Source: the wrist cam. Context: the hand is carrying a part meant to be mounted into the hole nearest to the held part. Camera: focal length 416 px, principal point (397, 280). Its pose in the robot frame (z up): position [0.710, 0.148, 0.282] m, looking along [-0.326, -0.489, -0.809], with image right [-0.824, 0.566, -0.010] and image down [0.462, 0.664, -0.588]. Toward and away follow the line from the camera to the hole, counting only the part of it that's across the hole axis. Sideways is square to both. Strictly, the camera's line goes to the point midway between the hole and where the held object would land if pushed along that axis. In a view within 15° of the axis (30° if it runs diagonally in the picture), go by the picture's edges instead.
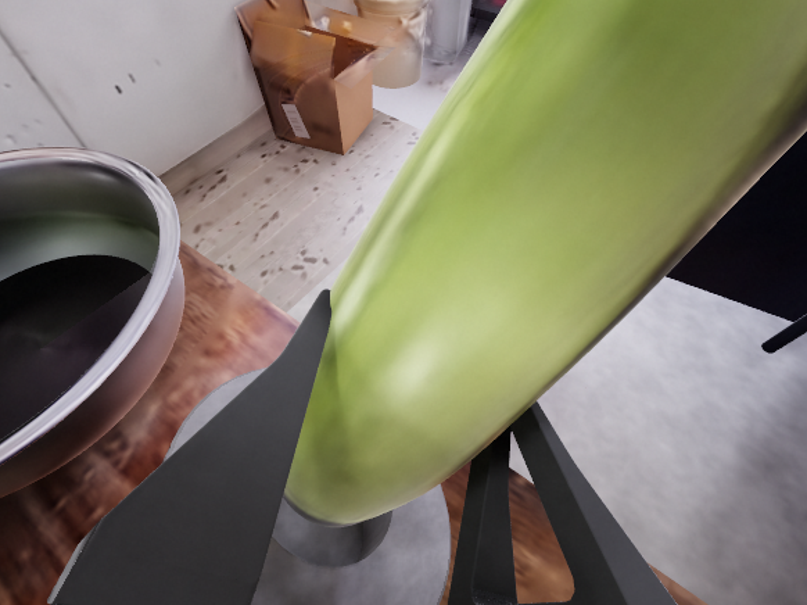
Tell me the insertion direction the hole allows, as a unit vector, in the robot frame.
[0.63, 0.00, -0.78]
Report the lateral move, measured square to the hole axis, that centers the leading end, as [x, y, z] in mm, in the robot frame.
[-2.7, 2.0, -2.2]
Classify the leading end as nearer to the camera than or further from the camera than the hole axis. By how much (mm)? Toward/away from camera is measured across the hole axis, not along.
2.4 mm nearer
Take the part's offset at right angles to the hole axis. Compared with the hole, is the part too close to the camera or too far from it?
Too close
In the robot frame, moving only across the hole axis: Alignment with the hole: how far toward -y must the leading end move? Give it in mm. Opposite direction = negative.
-2.0
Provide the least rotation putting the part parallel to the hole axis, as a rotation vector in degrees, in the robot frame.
[1, -2, 0]
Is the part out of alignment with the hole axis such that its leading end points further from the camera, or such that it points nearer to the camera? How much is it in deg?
2° further
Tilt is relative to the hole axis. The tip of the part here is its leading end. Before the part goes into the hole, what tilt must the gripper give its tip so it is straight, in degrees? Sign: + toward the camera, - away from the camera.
+2°
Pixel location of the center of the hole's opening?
(327, 481)
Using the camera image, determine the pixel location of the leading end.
(328, 465)
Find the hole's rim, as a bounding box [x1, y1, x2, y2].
[251, 416, 392, 567]
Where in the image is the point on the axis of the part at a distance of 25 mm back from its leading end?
(359, 426)
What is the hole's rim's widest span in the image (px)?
159
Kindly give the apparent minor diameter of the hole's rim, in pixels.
133
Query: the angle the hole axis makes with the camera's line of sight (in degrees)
39
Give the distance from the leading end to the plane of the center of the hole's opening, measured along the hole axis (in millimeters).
9.5
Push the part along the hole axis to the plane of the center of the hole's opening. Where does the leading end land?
(317, 479)
